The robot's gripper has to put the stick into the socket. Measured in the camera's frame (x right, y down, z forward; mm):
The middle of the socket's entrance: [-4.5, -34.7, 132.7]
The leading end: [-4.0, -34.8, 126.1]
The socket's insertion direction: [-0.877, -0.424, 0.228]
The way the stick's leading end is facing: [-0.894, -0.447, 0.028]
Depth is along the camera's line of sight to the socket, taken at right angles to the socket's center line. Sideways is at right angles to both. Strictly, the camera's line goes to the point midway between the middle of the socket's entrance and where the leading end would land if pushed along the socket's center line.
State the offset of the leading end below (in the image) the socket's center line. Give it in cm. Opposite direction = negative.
-0.19
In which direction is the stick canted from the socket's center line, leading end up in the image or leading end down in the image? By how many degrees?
up, 3 degrees
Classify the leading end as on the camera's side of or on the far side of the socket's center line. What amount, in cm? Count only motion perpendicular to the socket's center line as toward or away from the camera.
camera's side, 0.61 cm
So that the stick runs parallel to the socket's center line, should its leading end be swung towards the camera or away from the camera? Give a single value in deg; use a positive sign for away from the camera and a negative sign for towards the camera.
+11
